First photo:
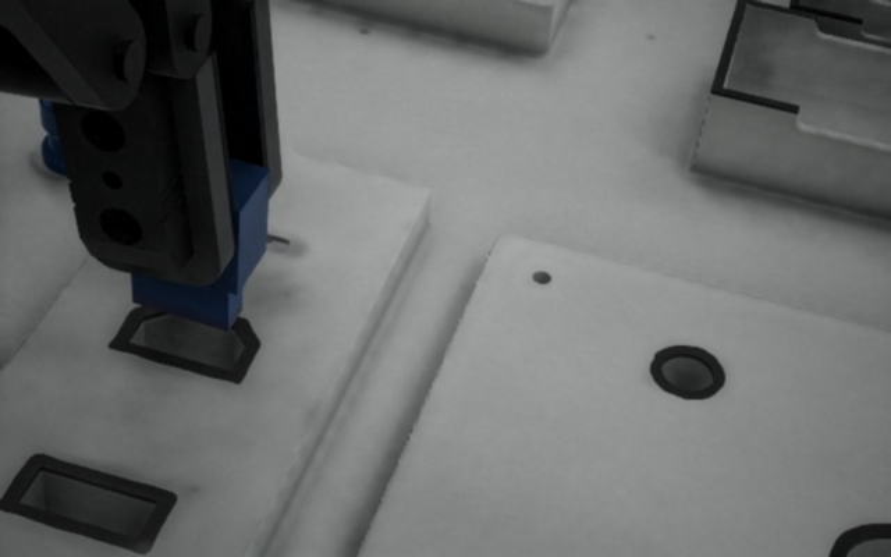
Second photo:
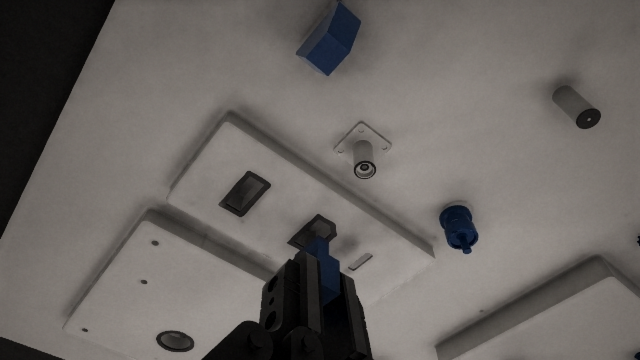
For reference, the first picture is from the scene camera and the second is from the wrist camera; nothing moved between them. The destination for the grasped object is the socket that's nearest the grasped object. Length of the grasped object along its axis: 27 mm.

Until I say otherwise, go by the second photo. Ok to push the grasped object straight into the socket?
Yes. It's lined up and straight, so guide it straight in.
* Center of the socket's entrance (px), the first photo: (192, 337)
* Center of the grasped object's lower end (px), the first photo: (190, 302)
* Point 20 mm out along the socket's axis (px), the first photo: (188, 245)
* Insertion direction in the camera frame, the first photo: [-0.08, 0.74, 0.66]
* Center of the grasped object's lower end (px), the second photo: (313, 249)
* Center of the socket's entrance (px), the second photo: (314, 236)
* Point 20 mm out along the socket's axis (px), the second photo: (312, 270)
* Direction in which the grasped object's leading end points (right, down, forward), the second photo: [0.02, -0.62, 0.79]
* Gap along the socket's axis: 8.1 mm
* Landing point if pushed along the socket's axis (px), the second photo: (313, 236)
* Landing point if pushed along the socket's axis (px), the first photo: (191, 338)
